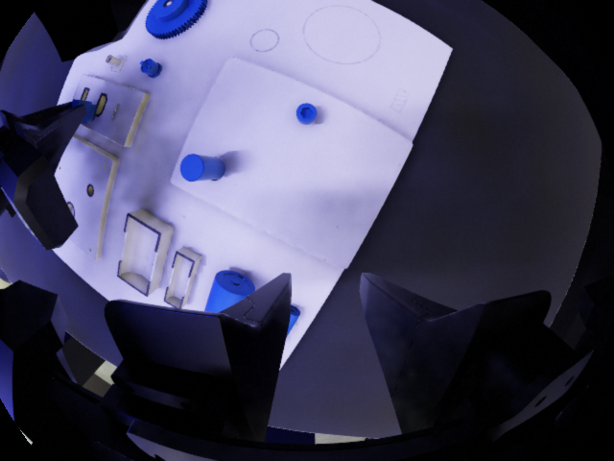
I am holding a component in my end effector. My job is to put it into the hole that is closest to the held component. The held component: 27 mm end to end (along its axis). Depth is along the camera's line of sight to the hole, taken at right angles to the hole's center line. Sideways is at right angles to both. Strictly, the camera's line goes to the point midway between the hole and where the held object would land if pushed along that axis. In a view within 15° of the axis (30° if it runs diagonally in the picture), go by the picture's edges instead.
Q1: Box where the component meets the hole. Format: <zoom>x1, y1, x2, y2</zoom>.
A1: <zoom>50, 70, 150, 170</zoom>
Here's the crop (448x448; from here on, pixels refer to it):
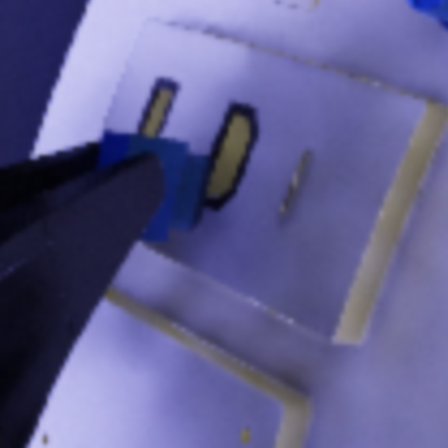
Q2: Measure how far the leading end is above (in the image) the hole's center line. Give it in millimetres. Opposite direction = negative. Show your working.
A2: Leading end at (196, 192), hole at (228, 157)
Gap along the axis ≈ 5.4 mm
Pushed straight in, it lands at (213, 195)
Its miss has a component of 40.6 px toward the bottom of the picture
Scale that way ≈ 4.68 px/mm
Offset = 40.6 / 4.68 = 8.7 mm
Answer: -8.7
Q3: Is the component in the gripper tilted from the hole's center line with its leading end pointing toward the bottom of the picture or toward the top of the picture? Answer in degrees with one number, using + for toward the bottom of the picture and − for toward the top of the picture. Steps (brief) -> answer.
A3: Leading end at (196, 192)
10 mm back along its center line: (163, 189)
If it were straight, that would be at (164, 186)
The difference has a component of 3.0 px toward the bottom of the picture
At about 4.92 px/mm, that's 3.0 / 4.92 = 0.6 mm
Its rear end leans asin(0.6 / 10) = 3° that way, so its leading end points toward the top of the picture
Answer: -3
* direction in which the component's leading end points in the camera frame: [0.03, -0.29, 0.96]
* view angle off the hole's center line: 52°
